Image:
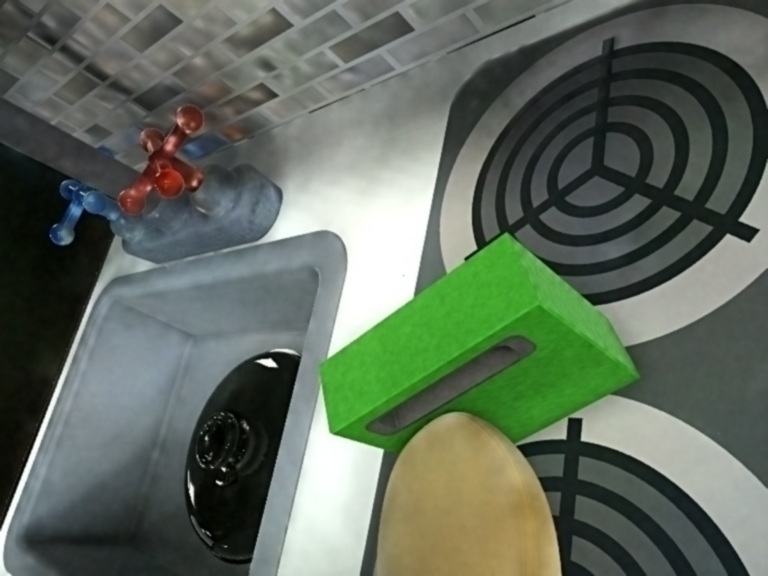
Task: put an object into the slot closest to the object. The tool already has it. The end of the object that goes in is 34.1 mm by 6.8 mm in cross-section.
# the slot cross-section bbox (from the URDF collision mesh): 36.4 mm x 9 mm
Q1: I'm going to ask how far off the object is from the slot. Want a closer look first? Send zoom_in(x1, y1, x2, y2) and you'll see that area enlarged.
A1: zoom_in(300, 246, 630, 576)
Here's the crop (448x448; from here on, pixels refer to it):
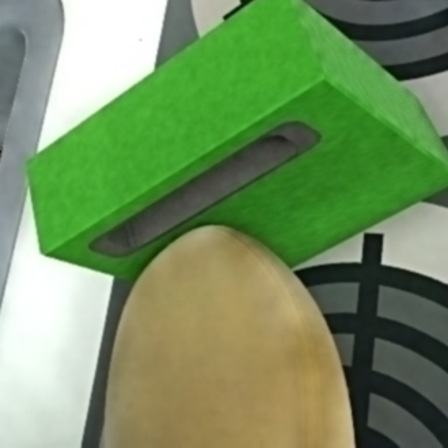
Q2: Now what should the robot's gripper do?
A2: Tilt the object's tail end 9 deg away from the viewer, pivoting on its leading end. Twist it 7 deg clockwise, as seen from its tail end. Shift the object 6.2 mm to the right and 13.3 mm toward the viewer. Then guide it straight in.
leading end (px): [176, 246]
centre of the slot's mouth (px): [199, 195]
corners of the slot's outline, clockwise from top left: [101, 238], [275, 131], [304, 148], [134, 249]
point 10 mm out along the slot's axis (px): [216, 250]
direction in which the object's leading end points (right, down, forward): [-0.15, -0.66, 0.74]
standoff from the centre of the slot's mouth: 1.4 mm
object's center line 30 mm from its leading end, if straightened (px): [226, 423]
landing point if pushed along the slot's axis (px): [174, 239]
